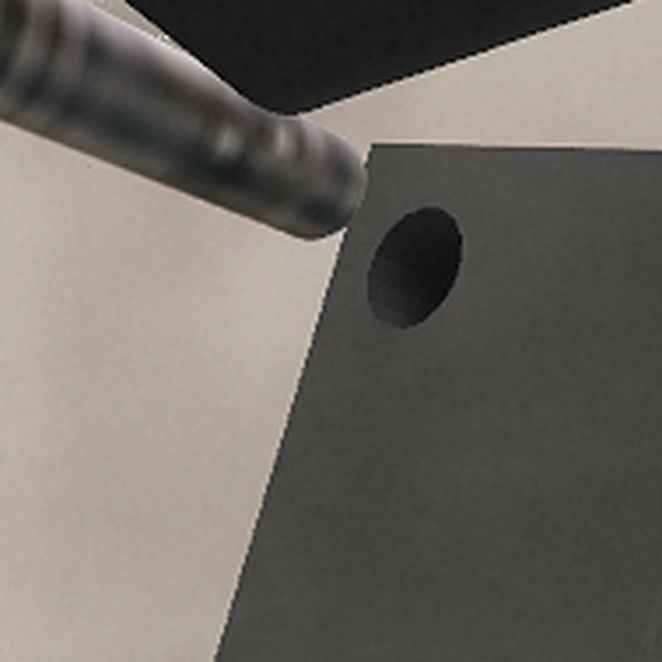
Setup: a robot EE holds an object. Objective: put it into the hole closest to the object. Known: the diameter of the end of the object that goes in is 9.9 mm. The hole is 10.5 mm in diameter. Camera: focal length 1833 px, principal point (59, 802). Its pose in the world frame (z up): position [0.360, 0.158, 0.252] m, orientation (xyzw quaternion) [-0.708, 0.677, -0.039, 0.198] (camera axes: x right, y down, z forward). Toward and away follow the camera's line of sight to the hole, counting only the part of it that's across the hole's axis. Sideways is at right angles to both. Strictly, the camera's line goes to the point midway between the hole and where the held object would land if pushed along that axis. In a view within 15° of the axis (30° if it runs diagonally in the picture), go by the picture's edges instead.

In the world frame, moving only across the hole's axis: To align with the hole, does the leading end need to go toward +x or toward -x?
-x
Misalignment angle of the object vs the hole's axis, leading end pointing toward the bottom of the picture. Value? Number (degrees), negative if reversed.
-1
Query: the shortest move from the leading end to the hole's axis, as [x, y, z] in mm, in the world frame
[-2.0, 1.2, -1.3]
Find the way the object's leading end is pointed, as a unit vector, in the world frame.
[0.13, -0.65, -0.75]
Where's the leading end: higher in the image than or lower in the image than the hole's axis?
higher
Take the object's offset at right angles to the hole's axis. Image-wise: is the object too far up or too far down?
Too far up
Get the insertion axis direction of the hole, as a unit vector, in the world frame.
[0.14, -0.62, -0.77]
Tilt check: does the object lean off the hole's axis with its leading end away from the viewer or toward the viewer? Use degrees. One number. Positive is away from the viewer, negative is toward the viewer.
-2
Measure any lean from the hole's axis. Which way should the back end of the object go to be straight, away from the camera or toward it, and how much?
Toward the camera, 2 degrees.
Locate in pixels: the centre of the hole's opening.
(413, 268)
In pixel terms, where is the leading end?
(336, 195)
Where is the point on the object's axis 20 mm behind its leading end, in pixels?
(148, 109)
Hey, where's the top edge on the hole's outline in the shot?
(442, 208)
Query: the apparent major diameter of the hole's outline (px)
131 px
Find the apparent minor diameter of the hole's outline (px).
84 px
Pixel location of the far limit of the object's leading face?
(307, 182)
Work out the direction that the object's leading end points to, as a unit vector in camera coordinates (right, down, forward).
[0.80, 0.13, 0.58]
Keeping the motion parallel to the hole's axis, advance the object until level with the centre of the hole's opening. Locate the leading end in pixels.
(427, 238)
